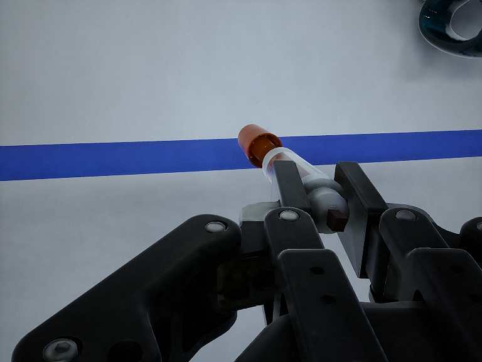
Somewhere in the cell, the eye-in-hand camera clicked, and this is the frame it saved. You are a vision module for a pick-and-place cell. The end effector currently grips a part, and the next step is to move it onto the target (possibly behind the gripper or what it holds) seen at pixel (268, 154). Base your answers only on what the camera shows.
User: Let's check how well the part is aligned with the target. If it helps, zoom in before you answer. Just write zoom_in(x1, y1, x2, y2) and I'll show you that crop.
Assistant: zoom_in(250, 110, 350, 210)
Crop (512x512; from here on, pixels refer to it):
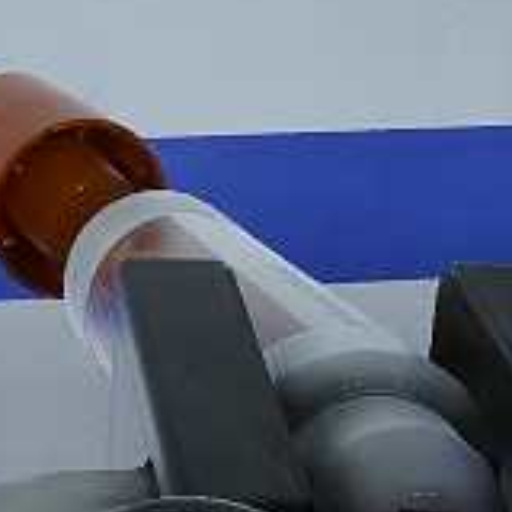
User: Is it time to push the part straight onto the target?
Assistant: No. Tilt the part's back end 12.2 degrees right and 12.4 degrees down in the image, pivoting on its leading end. Move the part 4.4 mm left and 4.4 mm up in the image. Then guide it straight on.
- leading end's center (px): (156, 283)
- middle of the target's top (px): (97, 228)
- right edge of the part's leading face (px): (249, 277)
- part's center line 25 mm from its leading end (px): (198, 325)
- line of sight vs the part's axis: 11.4 degrees
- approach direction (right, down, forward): [-0.28, -0.36, 0.89]
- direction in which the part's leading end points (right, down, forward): [-0.06, -0.17, 0.98]
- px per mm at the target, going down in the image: 10.1
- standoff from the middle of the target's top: 4.3 mm
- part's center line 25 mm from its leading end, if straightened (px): (259, 383)
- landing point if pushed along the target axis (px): (141, 268)
